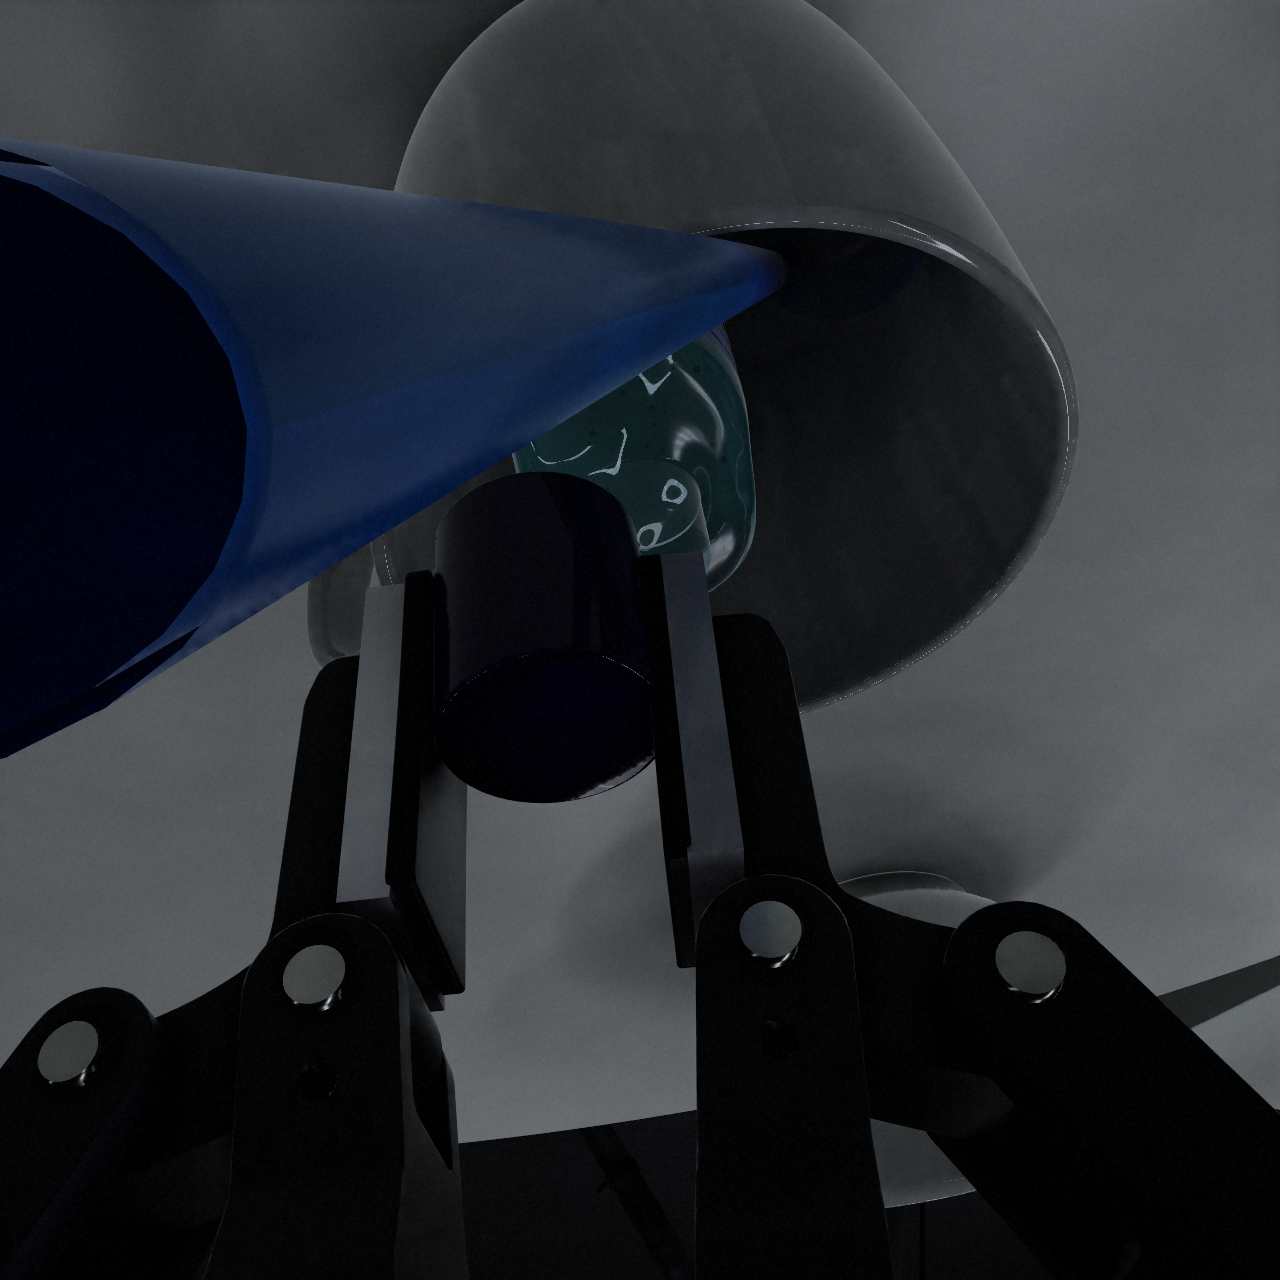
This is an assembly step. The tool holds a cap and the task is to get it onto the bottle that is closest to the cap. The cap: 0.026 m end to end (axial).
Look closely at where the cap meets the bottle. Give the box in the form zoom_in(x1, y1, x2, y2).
zoom_in(140, 210, 780, 850)
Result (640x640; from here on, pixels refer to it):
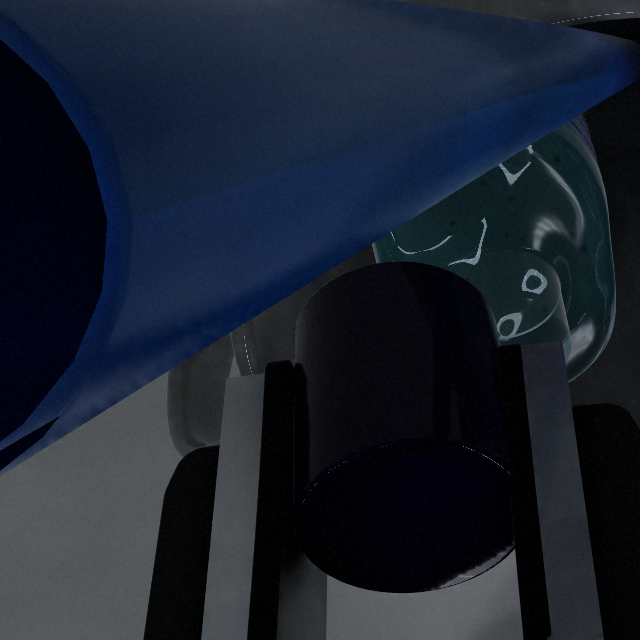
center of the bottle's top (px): (500, 294)
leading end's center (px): (395, 339)
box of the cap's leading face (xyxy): [292, 259, 496, 411]
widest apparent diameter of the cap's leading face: 204 px
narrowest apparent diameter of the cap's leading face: 151 px
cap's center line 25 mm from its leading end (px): (414, 514)
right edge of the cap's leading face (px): (496, 325)
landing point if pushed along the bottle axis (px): (385, 234)
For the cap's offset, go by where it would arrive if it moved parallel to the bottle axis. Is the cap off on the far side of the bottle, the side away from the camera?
No
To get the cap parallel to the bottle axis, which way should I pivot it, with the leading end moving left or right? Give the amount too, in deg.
right, 0.4 degrees
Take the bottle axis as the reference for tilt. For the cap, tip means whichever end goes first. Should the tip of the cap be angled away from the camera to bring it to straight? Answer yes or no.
no
